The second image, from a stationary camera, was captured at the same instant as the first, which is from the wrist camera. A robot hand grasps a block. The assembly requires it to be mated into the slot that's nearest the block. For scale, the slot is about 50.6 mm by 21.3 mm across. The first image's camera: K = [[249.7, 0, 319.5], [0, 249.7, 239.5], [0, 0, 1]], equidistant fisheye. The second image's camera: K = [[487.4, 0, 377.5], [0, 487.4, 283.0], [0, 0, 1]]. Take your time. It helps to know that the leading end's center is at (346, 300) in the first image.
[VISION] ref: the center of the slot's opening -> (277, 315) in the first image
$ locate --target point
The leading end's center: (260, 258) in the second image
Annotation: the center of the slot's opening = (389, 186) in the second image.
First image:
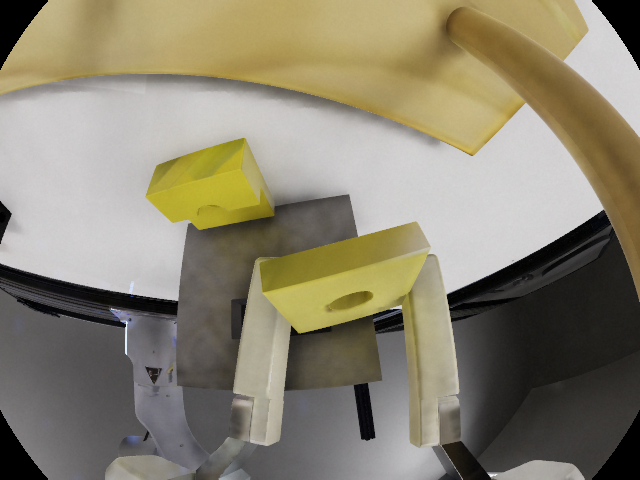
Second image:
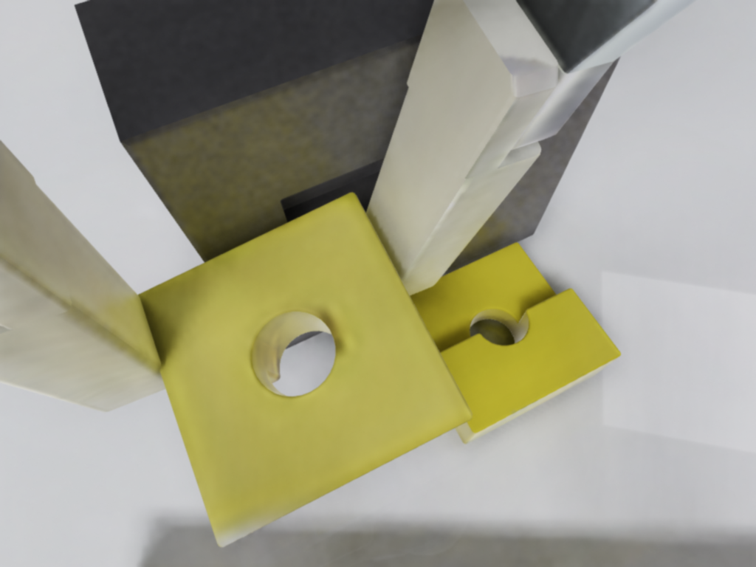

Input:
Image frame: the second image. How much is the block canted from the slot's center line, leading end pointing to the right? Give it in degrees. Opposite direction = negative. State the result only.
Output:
2
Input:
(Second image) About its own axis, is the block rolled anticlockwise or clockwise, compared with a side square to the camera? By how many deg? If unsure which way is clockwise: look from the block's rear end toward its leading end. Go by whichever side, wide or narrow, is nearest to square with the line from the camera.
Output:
anticlockwise, 9°
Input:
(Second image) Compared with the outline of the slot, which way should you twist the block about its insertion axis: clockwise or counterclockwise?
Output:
Twist it clockwise.
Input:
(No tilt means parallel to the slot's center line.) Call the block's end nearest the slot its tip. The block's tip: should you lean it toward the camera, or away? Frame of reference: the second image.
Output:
away
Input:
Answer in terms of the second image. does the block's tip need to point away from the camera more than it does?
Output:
yes
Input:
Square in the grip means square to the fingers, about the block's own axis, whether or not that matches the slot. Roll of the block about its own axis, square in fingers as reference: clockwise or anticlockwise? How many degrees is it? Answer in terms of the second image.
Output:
anticlockwise, 15°
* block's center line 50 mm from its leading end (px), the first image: (340, 242)
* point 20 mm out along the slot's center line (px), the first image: (264, 307)
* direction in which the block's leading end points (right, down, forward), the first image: [0.12, 0.55, 0.82]
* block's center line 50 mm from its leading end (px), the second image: (354, 473)
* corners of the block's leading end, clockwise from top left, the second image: (133, 295), (353, 189), (364, 228), (181, 318)
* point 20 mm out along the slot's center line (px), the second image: (430, 252)
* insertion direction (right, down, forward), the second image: [-0.44, -0.80, 0.41]
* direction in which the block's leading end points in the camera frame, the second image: [-0.44, -0.85, 0.30]
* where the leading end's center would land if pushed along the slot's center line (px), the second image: (256, 249)
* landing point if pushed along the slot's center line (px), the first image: (346, 301)
